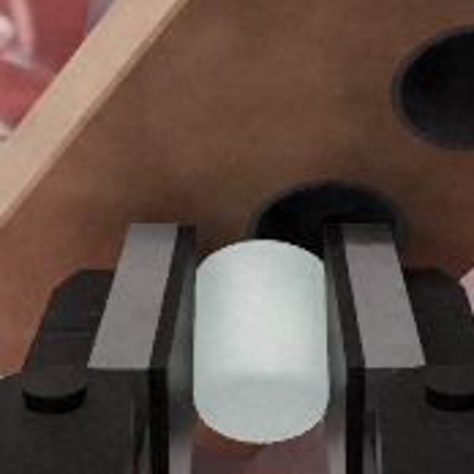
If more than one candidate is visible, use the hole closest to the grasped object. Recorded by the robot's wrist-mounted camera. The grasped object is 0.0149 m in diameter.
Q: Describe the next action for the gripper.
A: Shift the grasped object 0.7 cm right and 0.2 cm to the near side. Then guide it straight in.

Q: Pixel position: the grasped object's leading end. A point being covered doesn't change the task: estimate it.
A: [263, 283]

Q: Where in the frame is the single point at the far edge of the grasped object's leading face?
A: [265, 325]

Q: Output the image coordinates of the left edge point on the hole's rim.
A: [254, 237]

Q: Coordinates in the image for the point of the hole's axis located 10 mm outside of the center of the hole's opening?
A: [331, 307]

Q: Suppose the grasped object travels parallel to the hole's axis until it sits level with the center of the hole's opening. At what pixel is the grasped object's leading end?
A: [262, 246]

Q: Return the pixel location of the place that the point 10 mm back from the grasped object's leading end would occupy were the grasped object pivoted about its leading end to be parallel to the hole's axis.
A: [264, 359]
